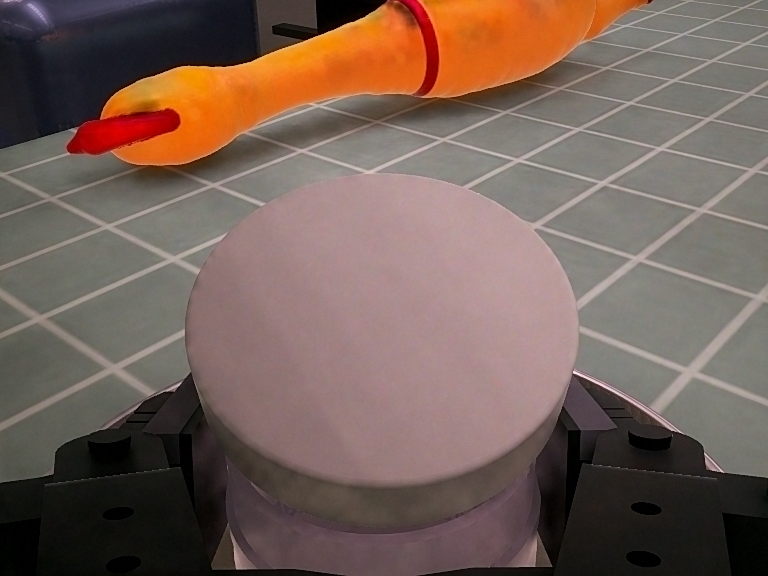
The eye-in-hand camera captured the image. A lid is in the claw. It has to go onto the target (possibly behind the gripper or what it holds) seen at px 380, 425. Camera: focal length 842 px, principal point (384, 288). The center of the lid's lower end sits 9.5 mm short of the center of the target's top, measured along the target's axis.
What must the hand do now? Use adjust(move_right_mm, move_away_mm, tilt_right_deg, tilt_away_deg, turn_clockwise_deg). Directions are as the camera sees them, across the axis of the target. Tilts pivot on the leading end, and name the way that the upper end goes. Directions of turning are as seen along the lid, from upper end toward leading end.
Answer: adjust(-0.5, -4.2, -1, 21, 0)
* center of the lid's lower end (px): (382, 354)
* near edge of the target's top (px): (383, 544)
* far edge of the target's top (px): (378, 339)
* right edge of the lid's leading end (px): (563, 350)
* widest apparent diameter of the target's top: 312 px
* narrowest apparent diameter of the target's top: 202 px
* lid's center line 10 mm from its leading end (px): (382, 312)
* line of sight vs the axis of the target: 51 degrees
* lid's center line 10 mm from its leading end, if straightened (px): (380, 295)
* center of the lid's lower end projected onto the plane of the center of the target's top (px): (383, 407)
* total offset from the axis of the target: 4 mm
